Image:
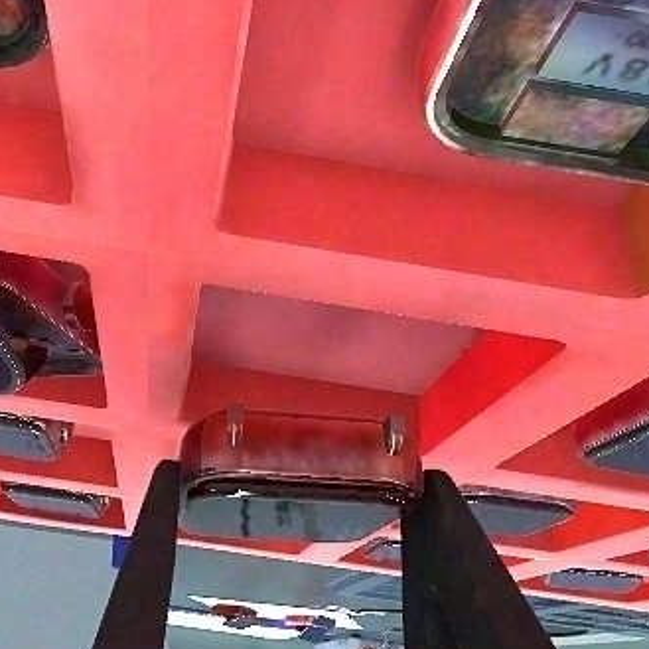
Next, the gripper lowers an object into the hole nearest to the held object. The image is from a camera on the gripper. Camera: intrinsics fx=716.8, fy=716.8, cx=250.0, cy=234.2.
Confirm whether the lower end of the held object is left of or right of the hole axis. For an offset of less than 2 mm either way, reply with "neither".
Left
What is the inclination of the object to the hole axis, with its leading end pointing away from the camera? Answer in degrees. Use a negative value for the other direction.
0
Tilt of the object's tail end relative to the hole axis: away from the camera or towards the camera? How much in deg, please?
0 degrees
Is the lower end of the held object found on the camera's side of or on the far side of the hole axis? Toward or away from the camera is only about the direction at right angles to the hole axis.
Camera's side
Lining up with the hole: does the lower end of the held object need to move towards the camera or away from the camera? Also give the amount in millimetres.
5.2 mm away
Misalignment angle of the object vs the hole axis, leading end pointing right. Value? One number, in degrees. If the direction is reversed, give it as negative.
-5
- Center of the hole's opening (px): [334, 391]
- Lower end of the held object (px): [285, 441]
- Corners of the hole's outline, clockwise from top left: [191, 283], [575, 344], [423, 459], [175, 421]
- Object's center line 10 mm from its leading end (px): [285, 503]
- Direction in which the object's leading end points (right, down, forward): [0.03, -0.84, 0.54]
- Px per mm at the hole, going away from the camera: 1.9
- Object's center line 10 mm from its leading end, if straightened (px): [280, 502]
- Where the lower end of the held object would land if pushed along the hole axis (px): [291, 376]
